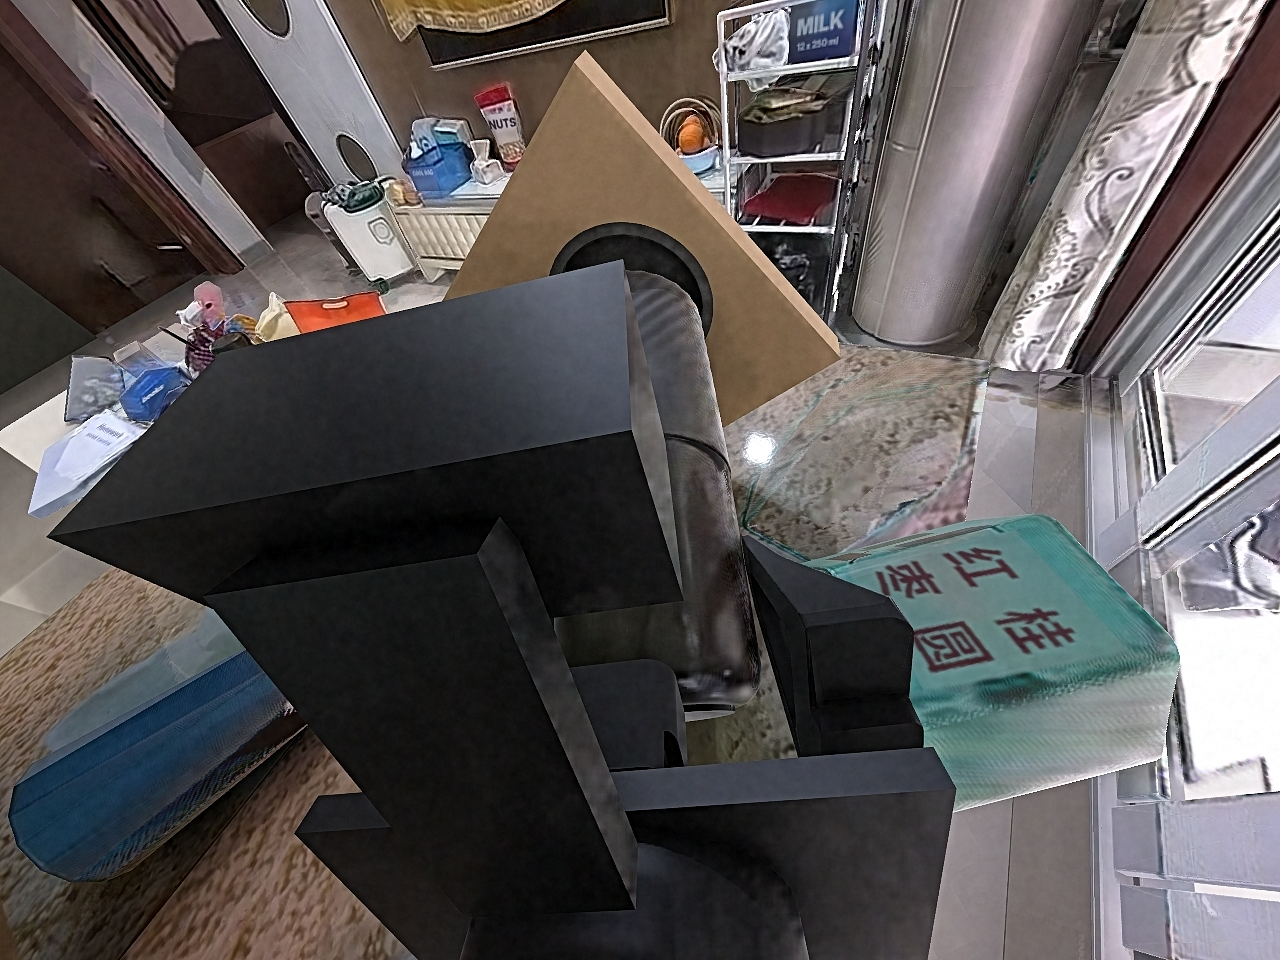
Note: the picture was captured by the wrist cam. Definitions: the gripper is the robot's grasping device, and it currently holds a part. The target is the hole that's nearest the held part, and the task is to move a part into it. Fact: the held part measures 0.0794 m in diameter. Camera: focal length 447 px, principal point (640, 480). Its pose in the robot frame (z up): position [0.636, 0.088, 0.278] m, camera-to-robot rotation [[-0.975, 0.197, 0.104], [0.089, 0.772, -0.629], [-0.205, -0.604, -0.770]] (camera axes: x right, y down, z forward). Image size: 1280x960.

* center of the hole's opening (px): (629, 310)
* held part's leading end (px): (627, 338)
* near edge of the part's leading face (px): (646, 270)
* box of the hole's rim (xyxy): [558, 234, 702, 368]
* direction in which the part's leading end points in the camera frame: [-0.07, -0.85, 0.53]

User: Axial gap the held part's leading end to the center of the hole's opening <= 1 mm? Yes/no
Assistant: no
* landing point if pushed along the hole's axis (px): (635, 308)

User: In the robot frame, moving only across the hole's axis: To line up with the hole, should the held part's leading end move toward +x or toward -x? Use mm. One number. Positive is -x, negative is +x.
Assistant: -3.4

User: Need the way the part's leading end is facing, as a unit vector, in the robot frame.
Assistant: [-0.04, -0.99, 0.12]

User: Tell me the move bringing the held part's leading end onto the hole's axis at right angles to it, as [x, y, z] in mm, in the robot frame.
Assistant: [3.4, -0.8, -0.6]

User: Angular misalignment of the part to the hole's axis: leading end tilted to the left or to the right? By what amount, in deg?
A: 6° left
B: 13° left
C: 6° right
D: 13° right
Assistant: B

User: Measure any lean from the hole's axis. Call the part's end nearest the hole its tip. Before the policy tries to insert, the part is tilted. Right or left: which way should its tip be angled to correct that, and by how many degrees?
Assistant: Right, 13 degrees

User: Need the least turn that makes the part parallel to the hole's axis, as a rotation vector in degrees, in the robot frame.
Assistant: [7, -2, -11]

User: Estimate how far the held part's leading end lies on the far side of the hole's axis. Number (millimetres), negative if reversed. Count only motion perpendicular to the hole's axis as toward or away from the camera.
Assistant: -2.0

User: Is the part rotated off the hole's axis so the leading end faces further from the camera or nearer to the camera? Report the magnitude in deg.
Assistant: 1° nearer

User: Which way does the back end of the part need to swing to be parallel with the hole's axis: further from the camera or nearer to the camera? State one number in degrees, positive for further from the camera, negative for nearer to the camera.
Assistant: -1

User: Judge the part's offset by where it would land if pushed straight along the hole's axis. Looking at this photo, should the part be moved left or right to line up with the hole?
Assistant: It should be moved left.

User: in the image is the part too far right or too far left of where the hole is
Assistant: too far right
